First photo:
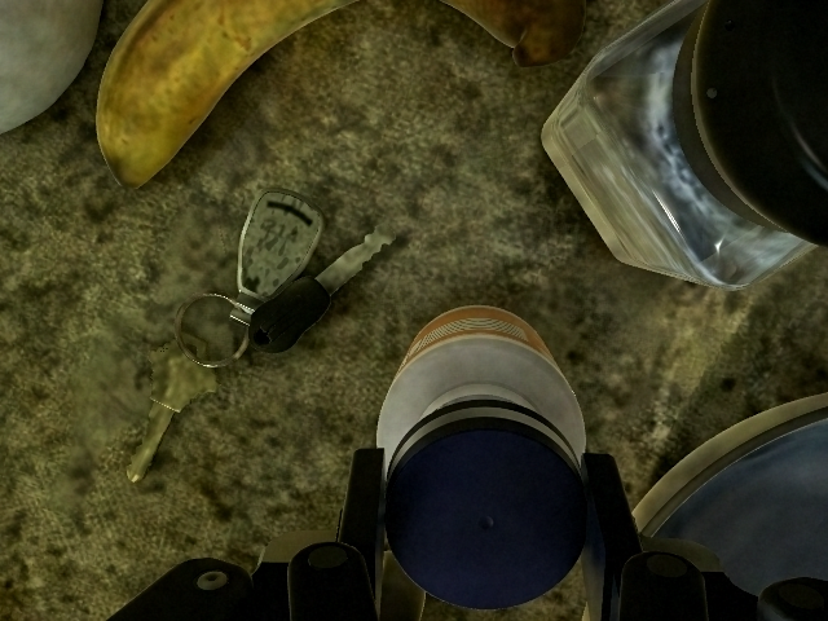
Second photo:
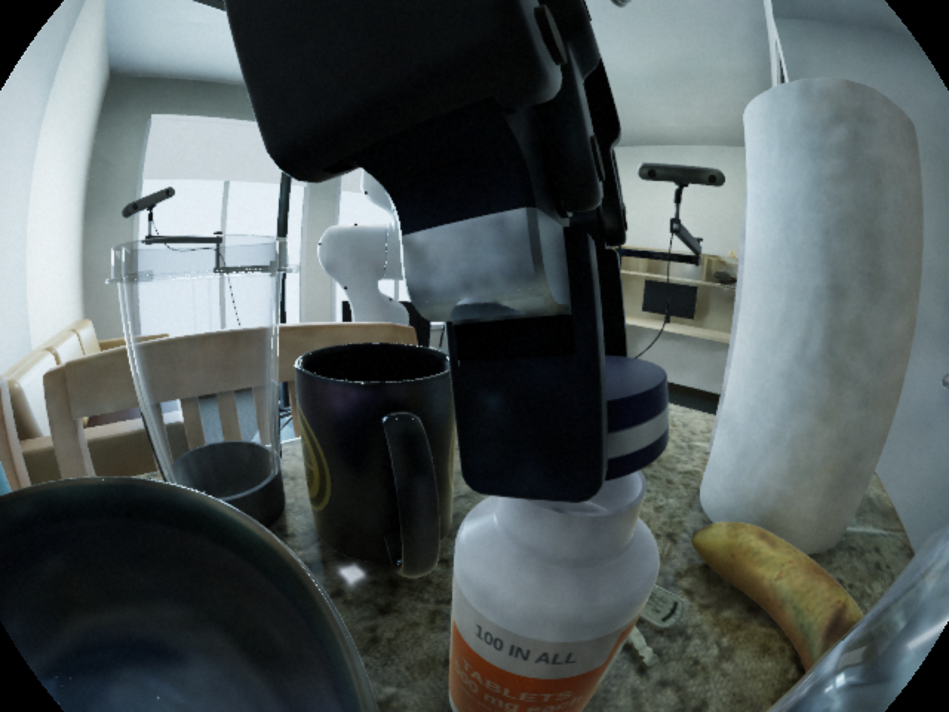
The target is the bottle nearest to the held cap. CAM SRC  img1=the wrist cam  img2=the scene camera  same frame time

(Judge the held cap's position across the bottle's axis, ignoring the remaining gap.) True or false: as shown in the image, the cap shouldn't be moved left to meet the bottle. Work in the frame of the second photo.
True
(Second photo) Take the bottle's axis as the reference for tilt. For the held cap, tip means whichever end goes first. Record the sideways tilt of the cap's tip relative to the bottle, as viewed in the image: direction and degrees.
Right, 10°
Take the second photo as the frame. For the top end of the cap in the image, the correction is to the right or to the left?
right
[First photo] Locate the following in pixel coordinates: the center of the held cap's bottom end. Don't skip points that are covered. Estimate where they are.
[483, 489]
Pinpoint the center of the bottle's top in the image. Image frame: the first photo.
[481, 466]
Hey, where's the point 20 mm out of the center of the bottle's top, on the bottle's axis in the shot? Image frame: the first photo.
[482, 496]
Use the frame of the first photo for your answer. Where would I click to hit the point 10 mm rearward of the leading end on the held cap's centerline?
[485, 513]
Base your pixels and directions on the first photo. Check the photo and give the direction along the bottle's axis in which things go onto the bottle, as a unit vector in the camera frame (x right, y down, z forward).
[0.07, -0.10, 0.99]
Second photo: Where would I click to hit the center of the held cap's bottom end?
[571, 437]
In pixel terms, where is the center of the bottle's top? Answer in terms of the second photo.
[575, 472]
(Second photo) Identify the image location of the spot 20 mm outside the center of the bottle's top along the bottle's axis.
[591, 383]
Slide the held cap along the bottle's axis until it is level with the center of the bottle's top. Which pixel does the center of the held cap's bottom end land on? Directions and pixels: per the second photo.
[565, 471]
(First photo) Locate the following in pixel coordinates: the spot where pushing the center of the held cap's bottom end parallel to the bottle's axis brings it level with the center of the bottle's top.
[483, 477]
